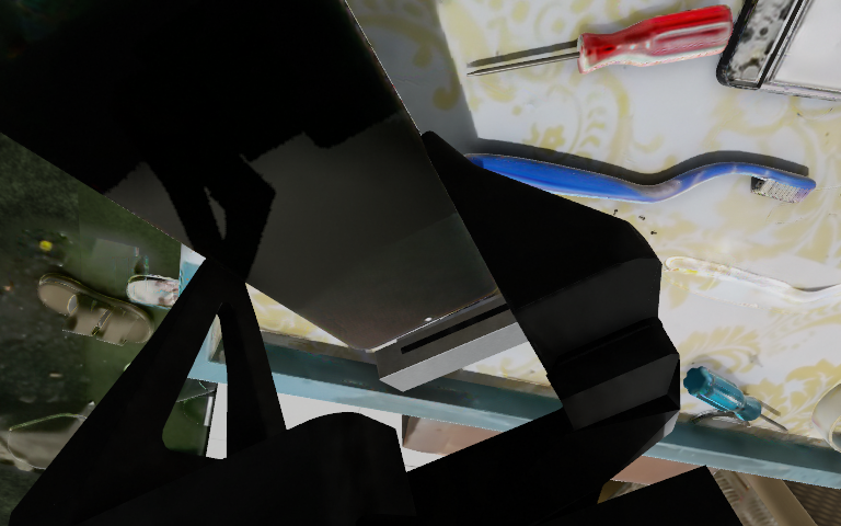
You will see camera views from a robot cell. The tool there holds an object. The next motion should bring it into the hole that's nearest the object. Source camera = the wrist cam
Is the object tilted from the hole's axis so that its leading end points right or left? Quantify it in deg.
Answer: 0°
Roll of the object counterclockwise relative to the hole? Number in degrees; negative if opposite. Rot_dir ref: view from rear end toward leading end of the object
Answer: 2
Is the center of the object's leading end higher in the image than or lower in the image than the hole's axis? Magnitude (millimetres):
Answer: 8.9 mm lower
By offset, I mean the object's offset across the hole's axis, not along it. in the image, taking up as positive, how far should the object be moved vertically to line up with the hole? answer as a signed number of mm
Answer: +8.9 mm
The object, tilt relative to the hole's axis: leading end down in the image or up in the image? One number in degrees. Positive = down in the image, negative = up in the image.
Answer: 1
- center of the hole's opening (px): (465, 324)
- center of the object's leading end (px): (431, 321)
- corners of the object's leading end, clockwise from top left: (371, 346), (493, 290), (495, 294), (372, 350)
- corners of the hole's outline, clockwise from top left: (400, 348), (533, 291), (535, 298), (401, 354)
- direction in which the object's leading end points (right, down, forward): [0.39, 0.47, 0.79]
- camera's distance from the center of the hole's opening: 23.5 cm
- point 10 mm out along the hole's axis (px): (459, 317)
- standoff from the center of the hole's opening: 31.5 mm
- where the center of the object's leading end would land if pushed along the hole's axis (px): (455, 342)
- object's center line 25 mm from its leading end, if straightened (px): (408, 299)
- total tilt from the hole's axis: 1°
